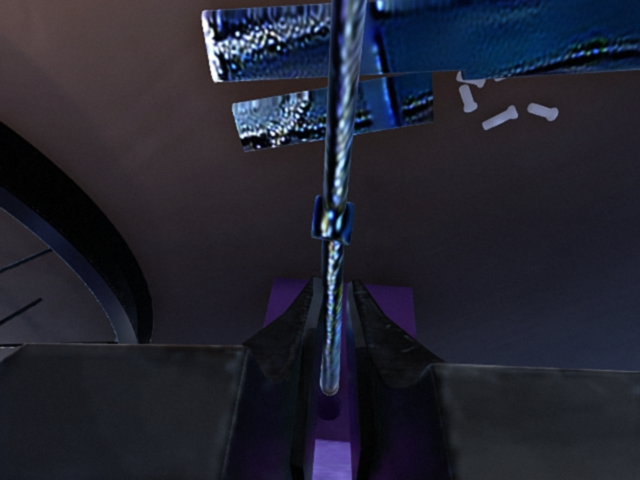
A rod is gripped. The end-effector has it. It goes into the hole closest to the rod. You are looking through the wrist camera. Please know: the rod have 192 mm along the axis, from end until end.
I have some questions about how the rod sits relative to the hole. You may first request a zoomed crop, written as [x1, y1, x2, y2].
[280, 340, 380, 440]
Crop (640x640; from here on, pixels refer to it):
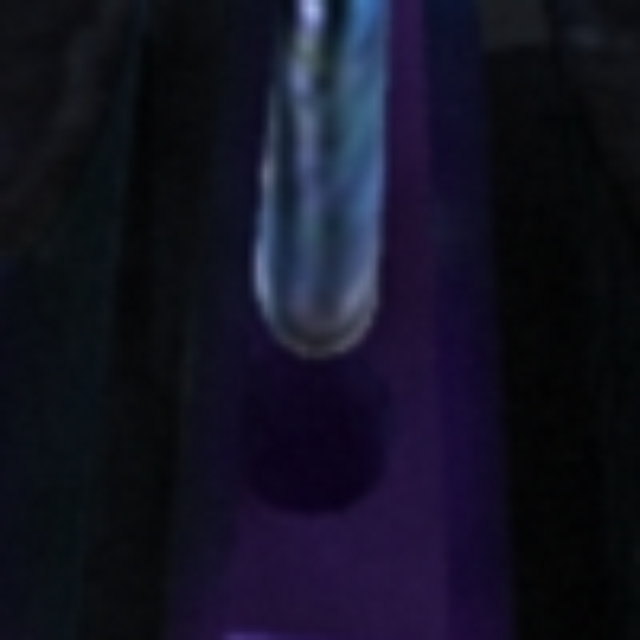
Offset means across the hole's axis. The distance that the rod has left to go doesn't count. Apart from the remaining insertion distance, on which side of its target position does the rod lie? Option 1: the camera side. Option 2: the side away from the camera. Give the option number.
2
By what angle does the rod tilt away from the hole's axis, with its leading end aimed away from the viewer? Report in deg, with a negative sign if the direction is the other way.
0
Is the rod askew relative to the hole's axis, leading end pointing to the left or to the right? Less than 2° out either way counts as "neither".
neither
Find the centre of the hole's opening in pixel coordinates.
x=312, y=423
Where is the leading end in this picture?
x=318, y=291
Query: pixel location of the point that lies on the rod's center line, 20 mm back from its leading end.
x=329, y=130
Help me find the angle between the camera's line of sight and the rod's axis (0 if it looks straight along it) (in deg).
28
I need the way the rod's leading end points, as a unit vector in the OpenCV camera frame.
[-0.02, 0.73, 0.69]
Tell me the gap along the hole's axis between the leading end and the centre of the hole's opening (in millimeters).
5.5
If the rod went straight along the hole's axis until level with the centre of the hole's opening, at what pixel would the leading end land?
x=315, y=332
